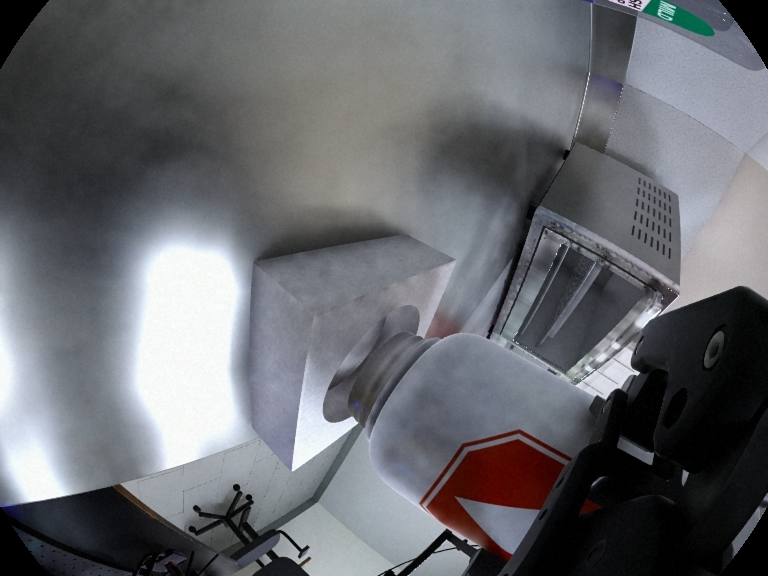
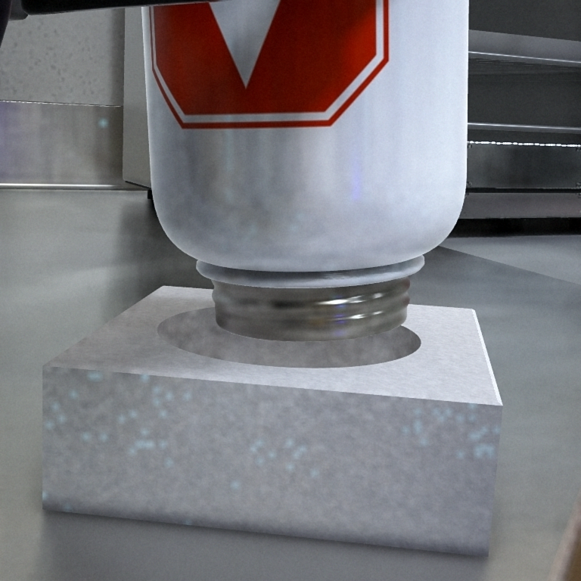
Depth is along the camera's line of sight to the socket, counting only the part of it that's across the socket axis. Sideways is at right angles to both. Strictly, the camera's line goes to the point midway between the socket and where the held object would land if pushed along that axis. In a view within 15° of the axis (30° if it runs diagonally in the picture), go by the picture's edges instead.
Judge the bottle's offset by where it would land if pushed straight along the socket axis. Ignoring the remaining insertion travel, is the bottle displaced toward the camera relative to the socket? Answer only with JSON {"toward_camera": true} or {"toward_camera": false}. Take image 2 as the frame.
{"toward_camera": false}
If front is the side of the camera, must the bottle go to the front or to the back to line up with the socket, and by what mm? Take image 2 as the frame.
To the front, 3.6 mm.
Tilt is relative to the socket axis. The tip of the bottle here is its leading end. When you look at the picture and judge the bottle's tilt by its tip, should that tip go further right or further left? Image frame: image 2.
The tip should go further left.
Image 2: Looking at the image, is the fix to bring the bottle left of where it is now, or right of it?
The fix is to bring it left.
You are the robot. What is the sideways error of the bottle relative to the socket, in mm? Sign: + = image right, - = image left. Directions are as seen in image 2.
+6.3 mm
